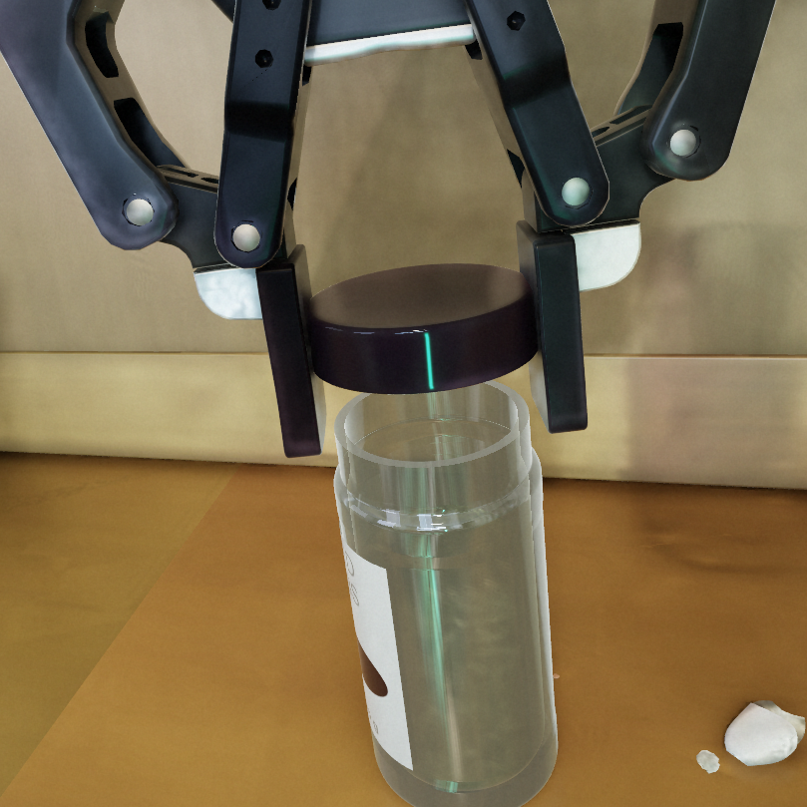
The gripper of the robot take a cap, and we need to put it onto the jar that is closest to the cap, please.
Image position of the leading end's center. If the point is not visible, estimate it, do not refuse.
[423, 351]
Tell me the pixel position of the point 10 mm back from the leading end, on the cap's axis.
[418, 302]
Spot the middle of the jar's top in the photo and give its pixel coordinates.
[429, 416]
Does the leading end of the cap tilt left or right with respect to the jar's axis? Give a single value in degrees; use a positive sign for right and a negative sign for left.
0
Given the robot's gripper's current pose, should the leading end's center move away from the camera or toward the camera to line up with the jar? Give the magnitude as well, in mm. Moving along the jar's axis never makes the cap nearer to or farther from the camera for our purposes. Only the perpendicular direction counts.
1.8 mm toward
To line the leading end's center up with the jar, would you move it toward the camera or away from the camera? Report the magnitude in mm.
1.8 mm toward
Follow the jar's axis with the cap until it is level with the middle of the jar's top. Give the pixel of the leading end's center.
[430, 412]
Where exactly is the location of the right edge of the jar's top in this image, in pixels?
[528, 407]
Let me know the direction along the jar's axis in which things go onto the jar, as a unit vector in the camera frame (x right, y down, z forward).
[0.13, 0.93, 0.35]
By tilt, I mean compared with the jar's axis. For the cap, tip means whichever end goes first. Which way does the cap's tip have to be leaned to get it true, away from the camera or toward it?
Away
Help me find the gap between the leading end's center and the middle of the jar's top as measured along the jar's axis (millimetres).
13.3
